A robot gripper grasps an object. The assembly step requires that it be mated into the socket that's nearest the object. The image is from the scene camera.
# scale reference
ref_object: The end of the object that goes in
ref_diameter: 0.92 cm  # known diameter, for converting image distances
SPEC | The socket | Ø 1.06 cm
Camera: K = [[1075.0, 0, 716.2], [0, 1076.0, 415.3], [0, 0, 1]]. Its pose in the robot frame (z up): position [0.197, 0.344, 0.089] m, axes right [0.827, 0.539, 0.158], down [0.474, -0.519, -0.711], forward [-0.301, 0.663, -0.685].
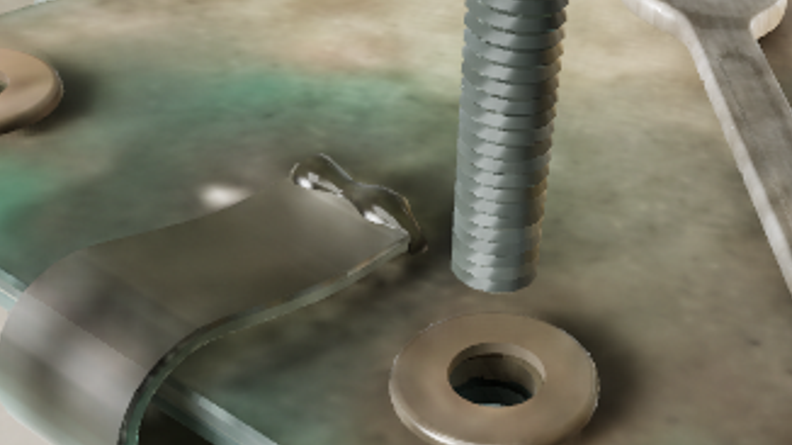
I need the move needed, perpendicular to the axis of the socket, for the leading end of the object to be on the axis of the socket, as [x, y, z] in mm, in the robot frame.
[0.6, 0.1, 0.0]
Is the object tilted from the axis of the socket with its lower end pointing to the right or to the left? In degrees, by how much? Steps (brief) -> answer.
Lower end at (494, 272)
20 mm back along its center line: (508, 102)
If it were straight, that would be at (497, 102)
The difference has a component of 11.0 px to the right
At about 10.8 px/mm, that's 11.0 / 10.8 = 1.0 mm
Its rear end leans asin(1.0 / 20) = 3° that way, so its lower end points to the left
=> left, 3°
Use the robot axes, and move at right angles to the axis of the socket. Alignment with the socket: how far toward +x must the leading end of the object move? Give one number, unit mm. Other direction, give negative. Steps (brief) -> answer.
Move to the right ≈ 0.5 mm, along [0.76, 0.65, 0.00]
Move away from the viewer ≈ -0.3 mm, along [-0.65, 0.76, 0.00]
x: 0.5 × 0.76 + -0.3 × -0.65 = 0.6 mm
=> +0.6
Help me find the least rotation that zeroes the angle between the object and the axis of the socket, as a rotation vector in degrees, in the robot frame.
[2, -2, 0]
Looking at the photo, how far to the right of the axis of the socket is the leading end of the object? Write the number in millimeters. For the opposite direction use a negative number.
-0.5
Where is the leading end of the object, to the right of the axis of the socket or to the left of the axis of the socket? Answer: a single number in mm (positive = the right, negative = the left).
-0.5
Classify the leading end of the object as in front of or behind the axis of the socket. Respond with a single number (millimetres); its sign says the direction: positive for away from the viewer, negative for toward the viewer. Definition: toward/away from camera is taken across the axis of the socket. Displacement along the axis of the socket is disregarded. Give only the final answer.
+0.3
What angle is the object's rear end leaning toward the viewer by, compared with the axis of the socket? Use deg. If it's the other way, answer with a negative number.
-1
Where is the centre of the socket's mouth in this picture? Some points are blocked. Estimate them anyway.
(496, 374)
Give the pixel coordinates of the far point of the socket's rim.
(497, 342)
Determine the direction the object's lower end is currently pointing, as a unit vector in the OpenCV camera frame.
[-0.21, 0.72, 0.67]
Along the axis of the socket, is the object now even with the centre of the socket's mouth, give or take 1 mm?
no
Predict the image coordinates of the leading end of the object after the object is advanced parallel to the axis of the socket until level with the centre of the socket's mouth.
(492, 372)
